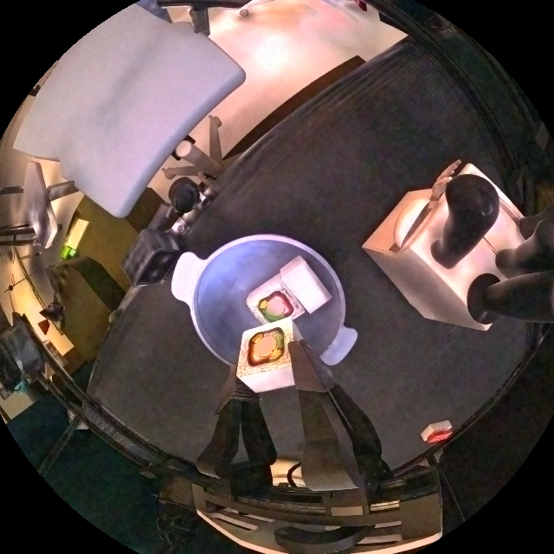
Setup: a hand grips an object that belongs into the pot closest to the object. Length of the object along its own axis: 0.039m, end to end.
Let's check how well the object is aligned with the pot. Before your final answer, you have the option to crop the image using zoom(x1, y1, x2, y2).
zoom(110, 220, 370, 480)
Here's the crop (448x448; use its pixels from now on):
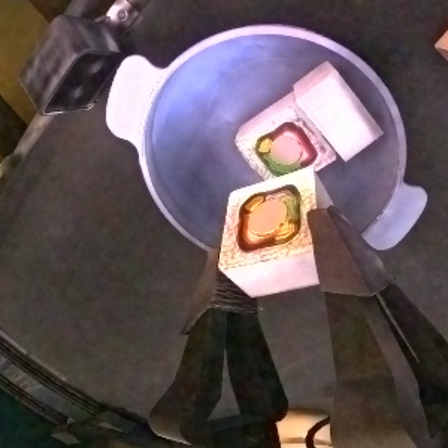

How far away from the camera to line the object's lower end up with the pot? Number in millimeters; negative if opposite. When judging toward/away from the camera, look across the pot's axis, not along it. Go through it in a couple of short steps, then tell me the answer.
Leading end at [281, 196], pot at [270, 167]
Gap along the axis ≈ 10.4 mm
Pushed straight in, it lands at [282, 183]
Its miss has a component of 15.5 px farther from the camera
Scale that way ≈ 1.99 px/mm
Offset = 15.5 / 1.99 = 7.8 mm
Final answer: -7.8

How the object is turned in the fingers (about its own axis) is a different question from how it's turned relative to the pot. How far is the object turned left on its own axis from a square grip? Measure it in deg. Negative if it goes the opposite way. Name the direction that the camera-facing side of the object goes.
-14

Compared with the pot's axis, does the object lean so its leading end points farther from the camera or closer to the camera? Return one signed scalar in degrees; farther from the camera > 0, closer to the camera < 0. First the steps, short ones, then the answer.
If it were straight, the object would be seen about 32° from end-on
It's seen about 47° from end-on
Its rear end leans 47 - 32 = 15° farther from the camera, so its leading end points closer to the camera
Final answer: -15

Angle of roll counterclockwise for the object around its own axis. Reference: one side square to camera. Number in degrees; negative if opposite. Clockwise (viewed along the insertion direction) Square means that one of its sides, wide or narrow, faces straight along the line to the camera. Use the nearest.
26

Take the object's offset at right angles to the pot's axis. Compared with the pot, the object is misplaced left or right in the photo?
Right
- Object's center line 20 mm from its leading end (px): [280, 234]
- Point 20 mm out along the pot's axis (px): [267, 191]
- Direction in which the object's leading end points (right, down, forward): [0.00, -0.52, 0.85]
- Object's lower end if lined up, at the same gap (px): [268, 179]
